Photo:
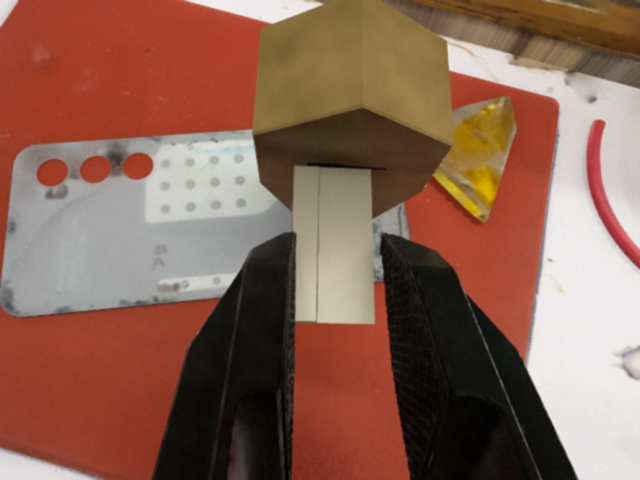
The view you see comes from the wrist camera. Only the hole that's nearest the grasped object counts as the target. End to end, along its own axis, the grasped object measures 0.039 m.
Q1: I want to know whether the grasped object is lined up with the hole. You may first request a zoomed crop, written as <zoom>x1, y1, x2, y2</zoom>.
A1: <zoom>220, 110, 490, 380</zoom>
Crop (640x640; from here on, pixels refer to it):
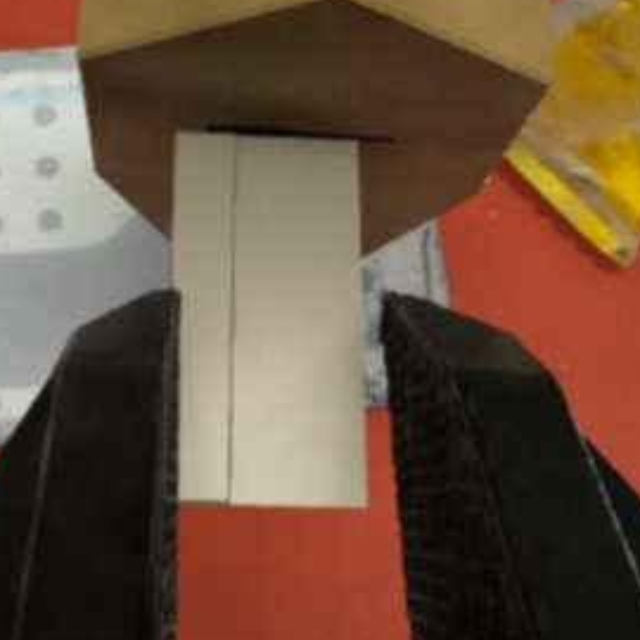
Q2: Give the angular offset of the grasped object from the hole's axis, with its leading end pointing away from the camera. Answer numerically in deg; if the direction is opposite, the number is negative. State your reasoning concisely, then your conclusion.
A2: Leading end at (266,137)
30 mm back along its center line: (265,412)
If it were straight, that would be at (261,414)
The difference has a component of 2.0 px toward the camera
At about 2.15 px/mm, that's 2.0 / 2.15 = 0.9 mm
Its rear end leans asin(0.9 / 30) = 2° that way, so its leading end points away from the camera
=> +2
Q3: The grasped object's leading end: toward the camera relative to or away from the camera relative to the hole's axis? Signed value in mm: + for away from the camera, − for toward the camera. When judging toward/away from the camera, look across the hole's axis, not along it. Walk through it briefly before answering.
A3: Leading end at (266,137), hole at (302,135)
Gap along the axis ≈ 1.9 mm
Pushed straight in, it lands at (267,121)
Its miss has a component of 14.2 px toward the camera
Scale that way ≈ 4.29 px/mm
Offset = 14.2 / 4.29 = 3.3 mm
=> -3.3
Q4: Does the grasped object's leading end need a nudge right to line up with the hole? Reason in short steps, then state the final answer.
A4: Leading end at (266,137), hole at (302,135)
Gap along the axis ≈ 1.9 mm
Pushed straight in, it lands at (267,121)
Its miss has a component of 35.0 px left
Scale that way ≈ 9.24 px/mm
Offset = 35.0 / 9.24 = 3.8 mm
=> yes
